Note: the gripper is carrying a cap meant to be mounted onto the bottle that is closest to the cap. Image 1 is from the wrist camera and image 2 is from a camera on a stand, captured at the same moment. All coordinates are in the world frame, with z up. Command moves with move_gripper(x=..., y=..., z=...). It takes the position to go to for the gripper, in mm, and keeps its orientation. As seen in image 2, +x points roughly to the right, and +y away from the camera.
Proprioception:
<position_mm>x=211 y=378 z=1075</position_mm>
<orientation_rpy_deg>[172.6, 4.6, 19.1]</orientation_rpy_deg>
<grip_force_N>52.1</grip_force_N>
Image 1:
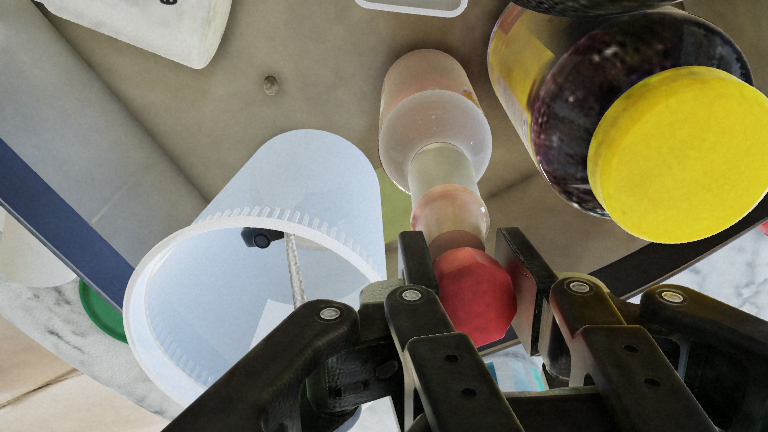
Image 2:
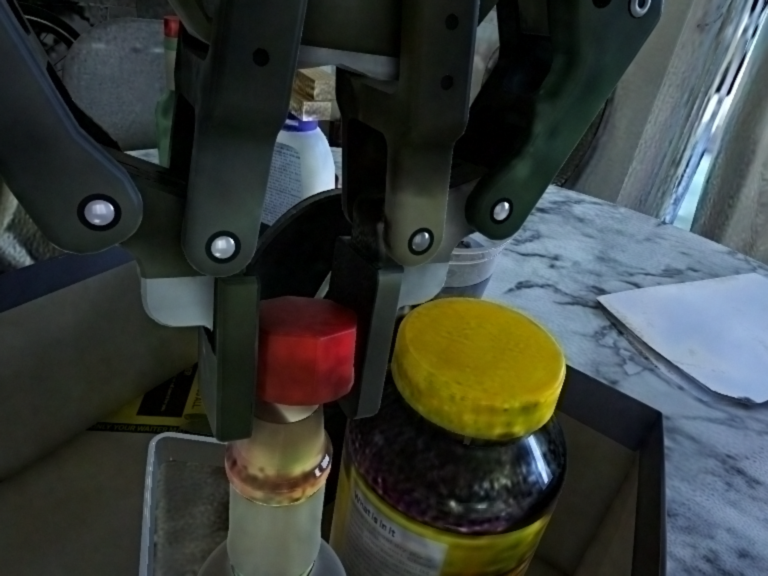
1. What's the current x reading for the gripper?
211
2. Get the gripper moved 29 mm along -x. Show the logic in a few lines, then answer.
Now at x=211 y=378 z=1075
Move by x=-29 y=0 z=0
x: 211 - 29 = 182
y: 378 + 0 = 378
z: 1075 + 0 = 1075
So: move_gripper(x=182, y=378, z=1075)
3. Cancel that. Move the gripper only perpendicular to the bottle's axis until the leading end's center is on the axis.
move_gripper(x=208, y=382, z=1075)
